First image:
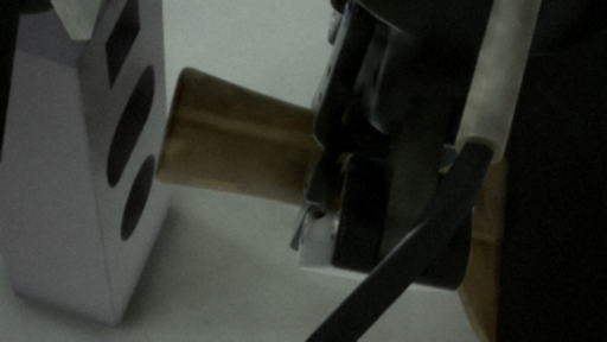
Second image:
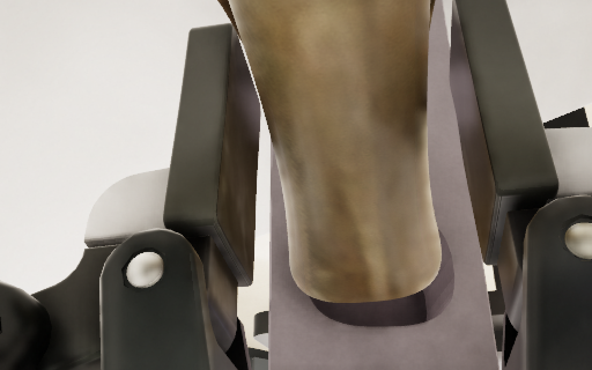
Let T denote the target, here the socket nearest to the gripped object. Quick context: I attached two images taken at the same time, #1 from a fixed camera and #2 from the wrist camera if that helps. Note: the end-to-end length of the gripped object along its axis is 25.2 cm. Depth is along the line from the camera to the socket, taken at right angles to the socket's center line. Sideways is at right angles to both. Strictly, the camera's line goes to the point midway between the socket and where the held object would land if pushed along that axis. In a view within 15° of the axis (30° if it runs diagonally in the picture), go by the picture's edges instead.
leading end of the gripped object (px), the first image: [167, 123]
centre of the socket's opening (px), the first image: [131, 126]
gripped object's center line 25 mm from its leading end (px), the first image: [252, 145]
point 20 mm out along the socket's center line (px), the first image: [198, 147]
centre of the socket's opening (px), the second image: [378, 266]
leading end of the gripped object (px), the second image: [364, 252]
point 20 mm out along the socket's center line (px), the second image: [391, 234]
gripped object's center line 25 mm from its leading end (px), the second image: [355, 186]
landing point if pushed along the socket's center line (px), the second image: [360, 265]
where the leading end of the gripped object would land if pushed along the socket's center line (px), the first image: [137, 114]
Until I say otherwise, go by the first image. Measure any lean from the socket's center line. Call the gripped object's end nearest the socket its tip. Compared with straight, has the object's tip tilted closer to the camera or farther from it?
Closer to the camera.
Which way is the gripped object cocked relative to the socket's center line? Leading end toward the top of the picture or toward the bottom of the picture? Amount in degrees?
4° down
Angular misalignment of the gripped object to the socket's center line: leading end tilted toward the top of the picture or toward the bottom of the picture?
down
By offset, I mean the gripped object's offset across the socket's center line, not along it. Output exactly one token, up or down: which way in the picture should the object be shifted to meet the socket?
down
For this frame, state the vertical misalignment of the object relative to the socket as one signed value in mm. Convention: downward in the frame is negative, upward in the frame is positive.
+3.8 mm
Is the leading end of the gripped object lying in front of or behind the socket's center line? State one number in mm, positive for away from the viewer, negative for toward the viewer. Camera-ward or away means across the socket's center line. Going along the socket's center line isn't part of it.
2.4
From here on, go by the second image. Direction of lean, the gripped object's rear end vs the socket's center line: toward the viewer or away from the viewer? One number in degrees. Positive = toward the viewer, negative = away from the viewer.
-6
